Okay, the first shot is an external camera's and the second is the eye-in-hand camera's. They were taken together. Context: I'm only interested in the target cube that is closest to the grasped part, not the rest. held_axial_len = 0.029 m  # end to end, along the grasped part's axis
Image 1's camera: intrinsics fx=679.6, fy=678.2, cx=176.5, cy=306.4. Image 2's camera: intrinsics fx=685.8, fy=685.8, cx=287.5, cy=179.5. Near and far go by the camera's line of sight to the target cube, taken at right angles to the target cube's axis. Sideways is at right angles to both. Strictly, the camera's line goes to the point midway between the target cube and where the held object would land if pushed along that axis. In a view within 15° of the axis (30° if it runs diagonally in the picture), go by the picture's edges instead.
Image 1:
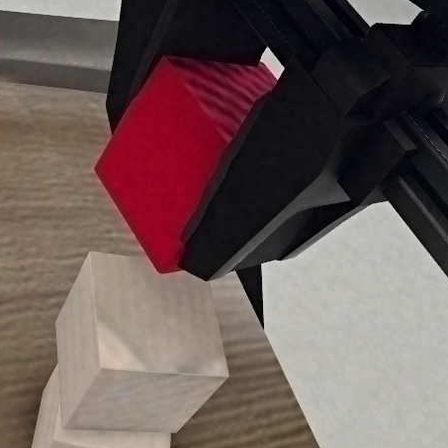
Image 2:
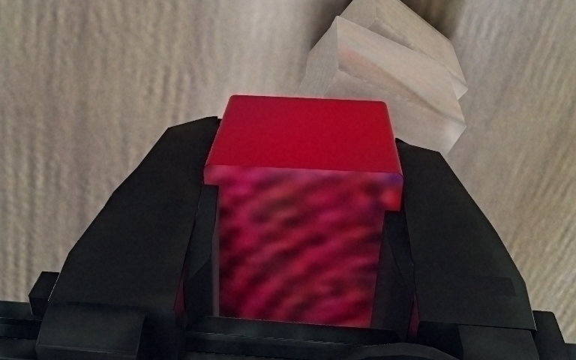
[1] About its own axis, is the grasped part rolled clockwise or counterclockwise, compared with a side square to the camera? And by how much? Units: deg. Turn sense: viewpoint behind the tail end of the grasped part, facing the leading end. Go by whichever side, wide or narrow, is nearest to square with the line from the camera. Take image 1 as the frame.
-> clockwise, 33 degrees
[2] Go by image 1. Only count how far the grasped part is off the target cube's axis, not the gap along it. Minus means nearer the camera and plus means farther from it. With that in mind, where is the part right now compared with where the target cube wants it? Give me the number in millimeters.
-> +12.2 mm
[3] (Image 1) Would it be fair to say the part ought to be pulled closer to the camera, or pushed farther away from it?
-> pulled
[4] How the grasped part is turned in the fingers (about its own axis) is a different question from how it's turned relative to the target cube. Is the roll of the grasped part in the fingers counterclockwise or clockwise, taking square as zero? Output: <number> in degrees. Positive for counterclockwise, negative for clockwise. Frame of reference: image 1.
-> 2
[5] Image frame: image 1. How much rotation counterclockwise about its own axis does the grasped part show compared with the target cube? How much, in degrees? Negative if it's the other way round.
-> 23
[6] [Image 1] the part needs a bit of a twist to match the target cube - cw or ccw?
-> cw
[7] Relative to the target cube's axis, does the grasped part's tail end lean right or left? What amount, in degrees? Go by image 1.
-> right, 3 degrees
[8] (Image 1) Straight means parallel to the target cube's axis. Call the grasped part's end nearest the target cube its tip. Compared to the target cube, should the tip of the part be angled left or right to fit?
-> Right.
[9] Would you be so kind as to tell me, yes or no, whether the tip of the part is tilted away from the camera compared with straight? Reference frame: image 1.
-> No
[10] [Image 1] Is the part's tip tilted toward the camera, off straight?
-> Yes.
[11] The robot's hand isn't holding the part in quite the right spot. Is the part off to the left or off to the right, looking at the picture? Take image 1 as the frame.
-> It's off to the left.
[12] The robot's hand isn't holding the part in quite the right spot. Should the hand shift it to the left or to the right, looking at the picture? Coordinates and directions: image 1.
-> It should shift it to the right.
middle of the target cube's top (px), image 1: (159, 311)
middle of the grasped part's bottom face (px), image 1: (176, 213)
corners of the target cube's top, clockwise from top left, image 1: (88, 248), (207, 266), (231, 376), (100, 367)
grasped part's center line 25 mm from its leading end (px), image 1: (240, 124)
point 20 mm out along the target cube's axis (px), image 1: (197, 255)
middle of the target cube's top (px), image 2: (369, 154)
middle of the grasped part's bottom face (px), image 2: (304, 169)
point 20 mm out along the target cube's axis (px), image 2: (375, 210)
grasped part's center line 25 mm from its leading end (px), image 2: (300, 240)
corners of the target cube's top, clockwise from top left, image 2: (338, 67), (469, 126), (397, 228), (277, 179)
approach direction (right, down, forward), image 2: [0.05, -0.56, 0.83]
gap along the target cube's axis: 15.6 mm
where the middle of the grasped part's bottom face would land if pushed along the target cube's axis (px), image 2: (306, 128)
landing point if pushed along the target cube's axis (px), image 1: (149, 258)
